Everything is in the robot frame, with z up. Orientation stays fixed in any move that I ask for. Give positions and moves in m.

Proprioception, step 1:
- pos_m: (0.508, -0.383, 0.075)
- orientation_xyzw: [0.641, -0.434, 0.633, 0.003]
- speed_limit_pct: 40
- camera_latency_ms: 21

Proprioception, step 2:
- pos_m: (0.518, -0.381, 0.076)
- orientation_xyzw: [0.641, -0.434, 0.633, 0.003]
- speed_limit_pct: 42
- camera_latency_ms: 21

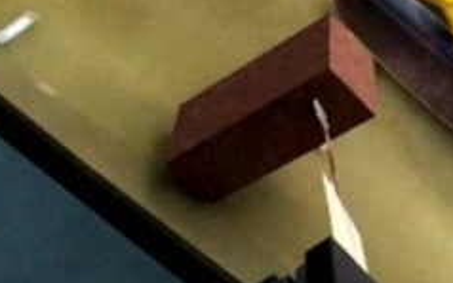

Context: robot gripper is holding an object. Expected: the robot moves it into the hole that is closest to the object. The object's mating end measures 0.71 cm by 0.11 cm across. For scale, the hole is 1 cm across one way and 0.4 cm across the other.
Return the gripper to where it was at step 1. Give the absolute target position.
(0.508, -0.383, 0.075)

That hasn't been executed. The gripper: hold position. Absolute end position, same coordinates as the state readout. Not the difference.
(0.518, -0.381, 0.076)
